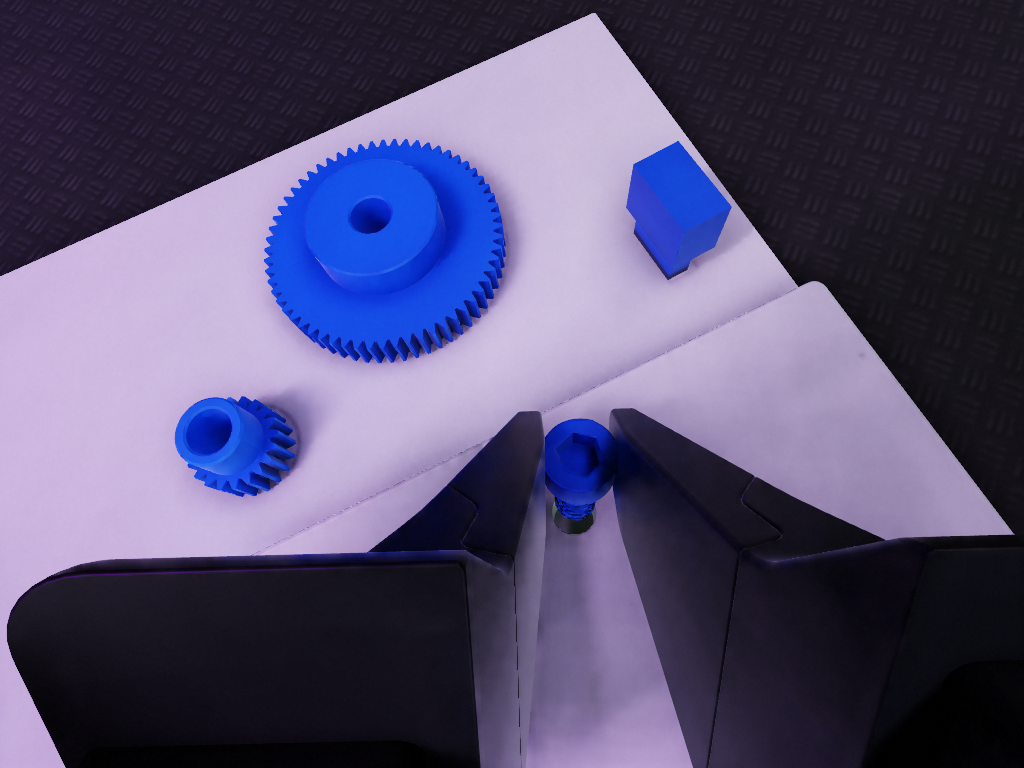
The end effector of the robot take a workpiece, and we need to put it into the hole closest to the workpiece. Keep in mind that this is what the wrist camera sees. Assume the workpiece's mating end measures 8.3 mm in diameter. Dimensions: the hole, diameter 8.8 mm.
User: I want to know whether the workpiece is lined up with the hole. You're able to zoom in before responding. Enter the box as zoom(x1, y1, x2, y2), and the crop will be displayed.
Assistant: zoom(520, 440, 630, 550)
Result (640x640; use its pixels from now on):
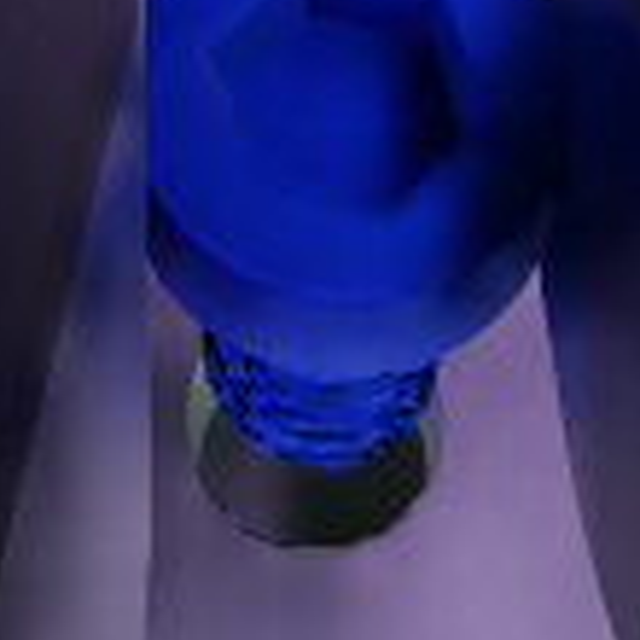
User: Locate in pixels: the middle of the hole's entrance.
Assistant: [314, 419]
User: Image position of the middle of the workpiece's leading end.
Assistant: [320, 350]
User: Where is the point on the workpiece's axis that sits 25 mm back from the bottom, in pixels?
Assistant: [335, 126]
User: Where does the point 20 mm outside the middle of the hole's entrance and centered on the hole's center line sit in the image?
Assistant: [317, 331]
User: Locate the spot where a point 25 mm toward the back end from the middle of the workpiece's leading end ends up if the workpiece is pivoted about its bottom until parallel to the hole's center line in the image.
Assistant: [326, 217]
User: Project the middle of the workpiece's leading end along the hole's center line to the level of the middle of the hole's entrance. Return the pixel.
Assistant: [319, 367]
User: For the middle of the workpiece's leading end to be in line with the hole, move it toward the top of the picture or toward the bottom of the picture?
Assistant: down
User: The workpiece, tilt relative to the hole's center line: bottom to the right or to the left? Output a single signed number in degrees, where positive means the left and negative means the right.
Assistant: 1
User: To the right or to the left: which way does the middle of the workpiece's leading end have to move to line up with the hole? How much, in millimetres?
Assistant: left, 0.3 mm
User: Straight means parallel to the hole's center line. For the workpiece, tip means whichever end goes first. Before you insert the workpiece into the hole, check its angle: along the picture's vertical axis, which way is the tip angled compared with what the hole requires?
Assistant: Down
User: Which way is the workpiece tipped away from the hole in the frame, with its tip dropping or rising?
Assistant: dropping
